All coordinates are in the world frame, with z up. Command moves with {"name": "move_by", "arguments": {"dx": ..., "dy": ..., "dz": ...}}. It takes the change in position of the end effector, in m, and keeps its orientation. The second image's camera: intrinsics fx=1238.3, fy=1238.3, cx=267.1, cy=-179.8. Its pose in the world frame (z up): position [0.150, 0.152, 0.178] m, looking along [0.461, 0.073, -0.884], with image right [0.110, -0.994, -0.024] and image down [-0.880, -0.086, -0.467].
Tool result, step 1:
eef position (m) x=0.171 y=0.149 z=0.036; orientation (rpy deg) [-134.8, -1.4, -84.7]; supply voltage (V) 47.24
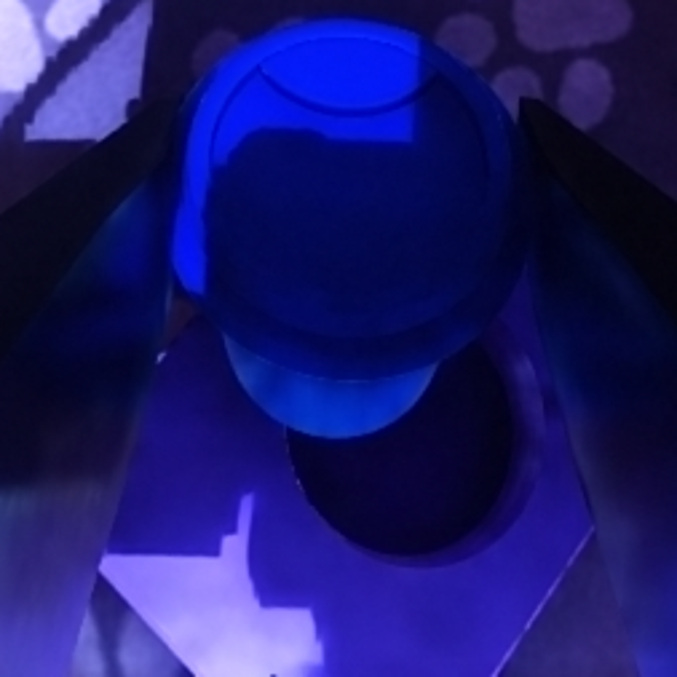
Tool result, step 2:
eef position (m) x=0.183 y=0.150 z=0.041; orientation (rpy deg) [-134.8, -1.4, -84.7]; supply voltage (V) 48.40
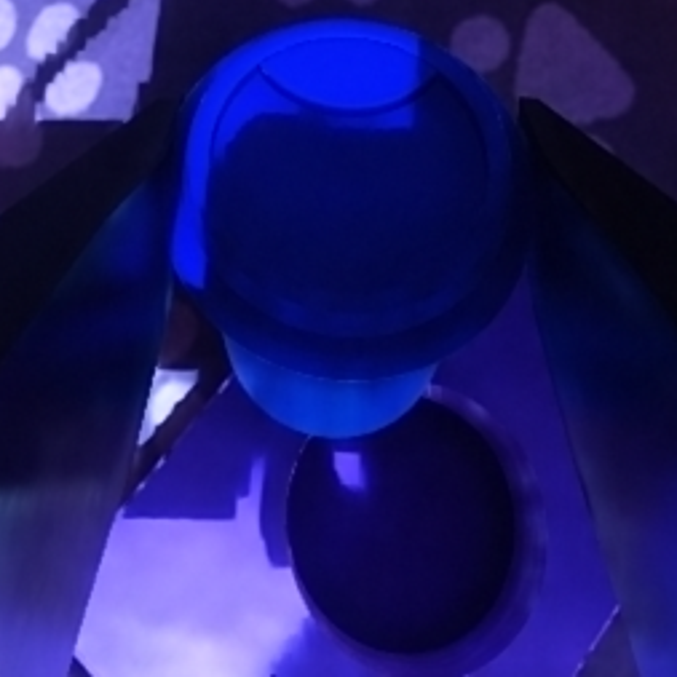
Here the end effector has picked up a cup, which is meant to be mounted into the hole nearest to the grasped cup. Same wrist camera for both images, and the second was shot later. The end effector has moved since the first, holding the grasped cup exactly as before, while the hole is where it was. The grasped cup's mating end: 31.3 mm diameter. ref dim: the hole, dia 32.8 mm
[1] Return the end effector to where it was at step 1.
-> {"name": "move_by", "arguments": {"dx": -0.012, "dy": -0.001, "dz": -0.005}}

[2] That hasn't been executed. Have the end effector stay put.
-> {"name": "move_by", "arguments": {"dx": 0.000, "dy": 0.000, "dz": 0.000}}

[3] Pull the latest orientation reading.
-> [-134.8, -1.4, -84.7]
